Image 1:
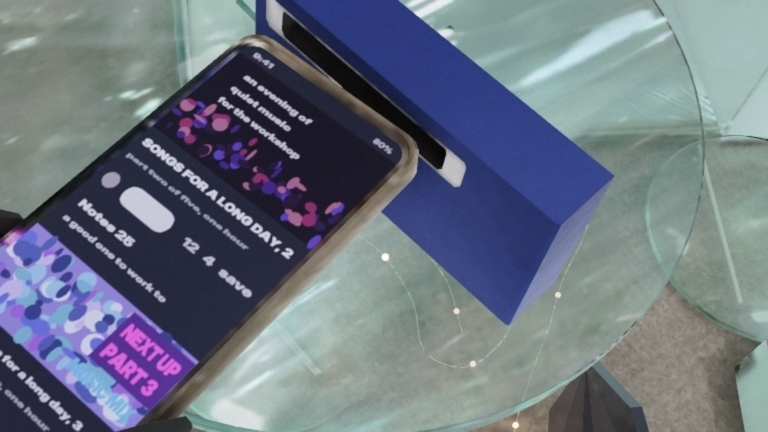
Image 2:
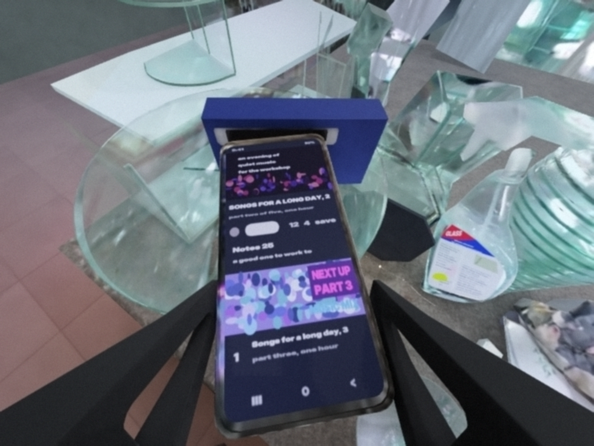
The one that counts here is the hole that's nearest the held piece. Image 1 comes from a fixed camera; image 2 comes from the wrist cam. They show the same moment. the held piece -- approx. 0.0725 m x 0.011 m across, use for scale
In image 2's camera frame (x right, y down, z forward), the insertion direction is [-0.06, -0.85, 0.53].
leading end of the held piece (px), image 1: (339, 94)
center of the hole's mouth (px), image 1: (360, 89)
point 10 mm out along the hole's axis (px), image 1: (337, 106)
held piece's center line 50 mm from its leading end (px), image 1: (227, 196)
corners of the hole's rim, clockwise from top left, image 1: (282, 9), (447, 151), (440, 172), (281, 34)
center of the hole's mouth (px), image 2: (277, 136)
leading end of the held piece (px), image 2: (273, 142)
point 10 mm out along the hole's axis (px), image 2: (277, 145)
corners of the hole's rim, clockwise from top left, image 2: (224, 129), (328, 129), (325, 143), (228, 143)
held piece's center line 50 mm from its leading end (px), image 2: (280, 200)
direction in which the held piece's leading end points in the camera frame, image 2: [-0.14, -0.88, 0.45]
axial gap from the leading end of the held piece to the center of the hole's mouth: 6.0 mm
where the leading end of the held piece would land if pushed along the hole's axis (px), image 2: (273, 137)
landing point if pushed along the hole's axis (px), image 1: (352, 84)

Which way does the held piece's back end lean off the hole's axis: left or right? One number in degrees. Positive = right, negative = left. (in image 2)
5

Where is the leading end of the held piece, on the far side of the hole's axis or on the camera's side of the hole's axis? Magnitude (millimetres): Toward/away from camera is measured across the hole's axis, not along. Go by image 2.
far side, 0.6 mm

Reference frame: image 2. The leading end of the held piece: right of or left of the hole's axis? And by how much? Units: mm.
left, 3.3 mm

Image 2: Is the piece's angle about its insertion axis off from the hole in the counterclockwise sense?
Yes.

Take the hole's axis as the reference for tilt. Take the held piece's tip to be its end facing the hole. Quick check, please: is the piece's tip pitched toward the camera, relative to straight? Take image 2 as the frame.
Yes

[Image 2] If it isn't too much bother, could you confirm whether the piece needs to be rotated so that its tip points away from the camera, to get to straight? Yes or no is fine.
Yes
